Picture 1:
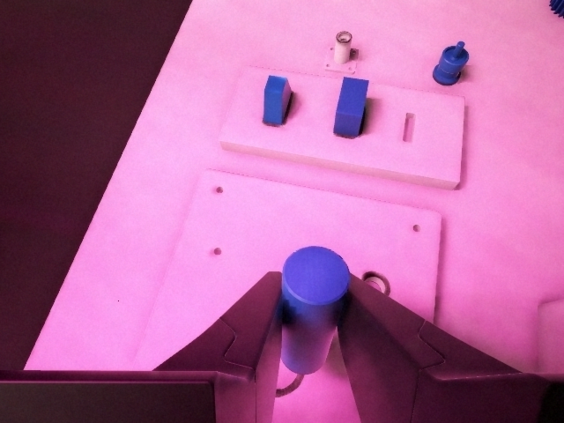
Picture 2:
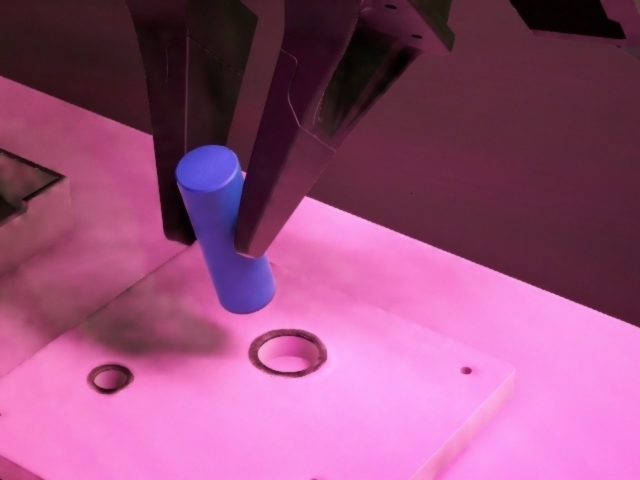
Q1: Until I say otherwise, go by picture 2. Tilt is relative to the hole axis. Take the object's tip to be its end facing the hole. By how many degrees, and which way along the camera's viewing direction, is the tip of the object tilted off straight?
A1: 15° away from the camera

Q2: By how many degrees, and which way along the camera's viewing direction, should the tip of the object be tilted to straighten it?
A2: 15° toward the camera

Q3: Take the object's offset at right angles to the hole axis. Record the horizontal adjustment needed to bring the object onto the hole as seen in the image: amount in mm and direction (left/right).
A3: 11 mm right

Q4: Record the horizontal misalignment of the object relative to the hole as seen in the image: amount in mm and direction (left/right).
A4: 11 mm left

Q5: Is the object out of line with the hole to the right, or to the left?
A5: left

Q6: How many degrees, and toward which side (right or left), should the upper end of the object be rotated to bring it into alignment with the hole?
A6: 11° to the right

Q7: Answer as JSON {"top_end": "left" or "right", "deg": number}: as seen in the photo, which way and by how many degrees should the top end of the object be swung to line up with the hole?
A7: {"top_end": "right", "deg": 11}

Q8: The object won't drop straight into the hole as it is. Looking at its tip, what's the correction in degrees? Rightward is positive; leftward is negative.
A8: -11°
